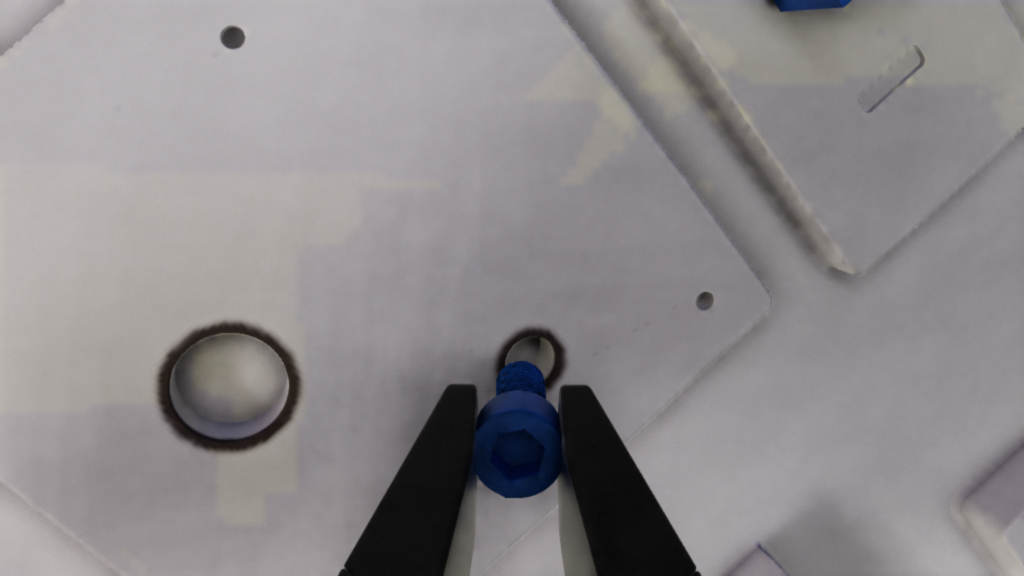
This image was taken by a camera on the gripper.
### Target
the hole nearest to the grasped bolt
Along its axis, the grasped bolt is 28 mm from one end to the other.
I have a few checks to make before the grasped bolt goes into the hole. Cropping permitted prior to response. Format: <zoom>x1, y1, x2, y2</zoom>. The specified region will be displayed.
<zoom>380, 260, 630, 510</zoom>
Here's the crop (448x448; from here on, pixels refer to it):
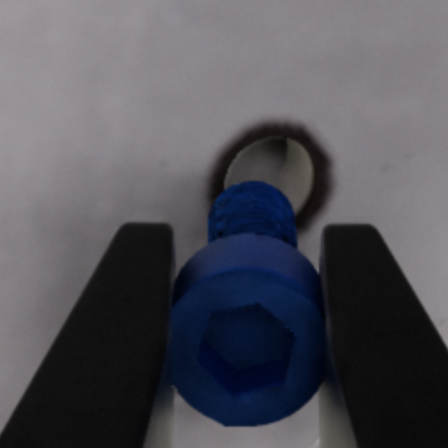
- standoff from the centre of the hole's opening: 7.7 mm
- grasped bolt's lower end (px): [251, 220]
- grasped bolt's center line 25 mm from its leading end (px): [248, 332]

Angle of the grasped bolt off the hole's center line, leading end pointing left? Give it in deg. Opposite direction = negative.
-15

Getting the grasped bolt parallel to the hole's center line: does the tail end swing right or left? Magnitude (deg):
right, 15°
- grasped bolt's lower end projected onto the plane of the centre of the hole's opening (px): [230, 193]
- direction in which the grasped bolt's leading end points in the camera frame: [0.02, -0.23, 0.97]
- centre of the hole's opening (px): [270, 185]
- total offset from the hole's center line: 3.9 mm
